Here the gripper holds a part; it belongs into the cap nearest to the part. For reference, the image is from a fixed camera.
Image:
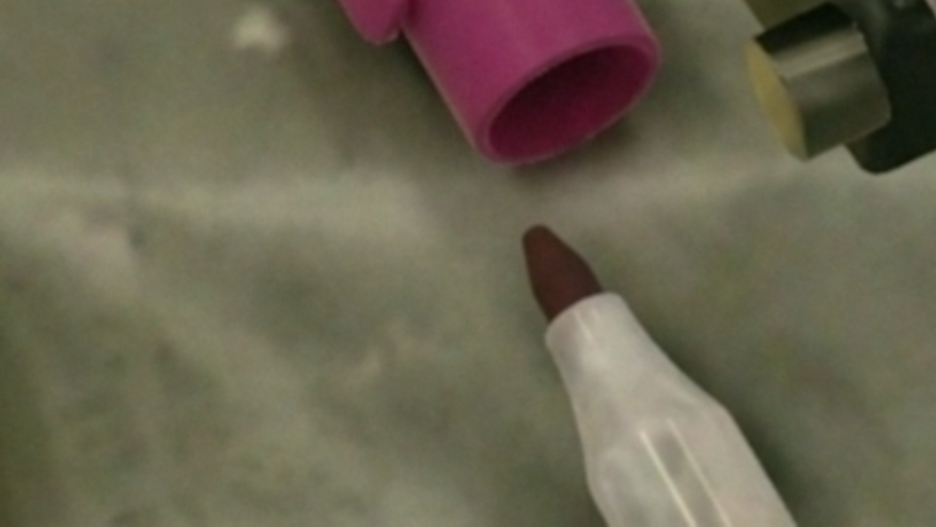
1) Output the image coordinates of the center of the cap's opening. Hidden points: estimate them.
[569, 101]

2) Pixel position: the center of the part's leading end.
[531, 228]

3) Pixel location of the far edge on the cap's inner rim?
[587, 134]

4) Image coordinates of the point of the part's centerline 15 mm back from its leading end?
[669, 470]

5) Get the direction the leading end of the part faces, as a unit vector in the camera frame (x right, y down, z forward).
[-0.46, -0.77, 0.44]

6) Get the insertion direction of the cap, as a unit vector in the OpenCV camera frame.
[-0.46, -0.76, 0.45]

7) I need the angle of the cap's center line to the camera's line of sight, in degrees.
65°

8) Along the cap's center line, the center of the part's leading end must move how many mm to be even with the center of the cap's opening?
8.1 mm

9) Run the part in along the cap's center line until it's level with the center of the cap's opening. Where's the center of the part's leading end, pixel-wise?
[457, 101]

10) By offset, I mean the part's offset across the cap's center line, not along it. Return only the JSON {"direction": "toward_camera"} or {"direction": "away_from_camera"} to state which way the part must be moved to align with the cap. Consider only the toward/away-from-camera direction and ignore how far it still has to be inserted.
{"direction": "away_from_camera"}

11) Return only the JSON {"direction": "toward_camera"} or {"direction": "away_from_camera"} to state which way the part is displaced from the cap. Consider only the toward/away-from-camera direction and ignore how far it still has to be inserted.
{"direction": "toward_camera"}
